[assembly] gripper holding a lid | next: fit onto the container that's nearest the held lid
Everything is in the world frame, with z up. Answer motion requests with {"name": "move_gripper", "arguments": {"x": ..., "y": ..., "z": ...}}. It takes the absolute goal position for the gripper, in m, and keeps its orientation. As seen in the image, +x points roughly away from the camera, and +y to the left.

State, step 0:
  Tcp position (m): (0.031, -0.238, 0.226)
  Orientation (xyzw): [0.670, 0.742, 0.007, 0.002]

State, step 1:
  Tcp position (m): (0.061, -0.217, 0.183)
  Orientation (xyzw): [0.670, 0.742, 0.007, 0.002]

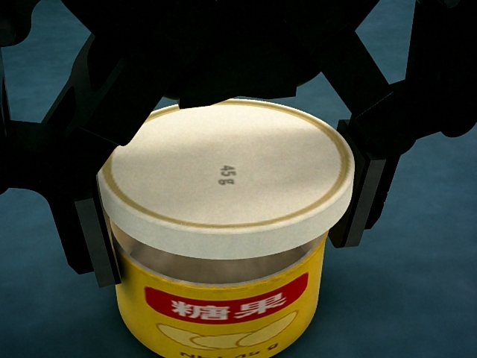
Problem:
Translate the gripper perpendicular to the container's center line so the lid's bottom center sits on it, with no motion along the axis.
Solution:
{"name": "move_gripper", "arguments": {"x": 0.065, "y": -0.215, "z": 0.183}}
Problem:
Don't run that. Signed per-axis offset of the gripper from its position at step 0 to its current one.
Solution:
(0.030, 0.021, -0.043)
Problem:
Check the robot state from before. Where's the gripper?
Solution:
(0.061, -0.217, 0.183)
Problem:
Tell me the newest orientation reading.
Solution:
[0.670, 0.742, 0.007, 0.002]
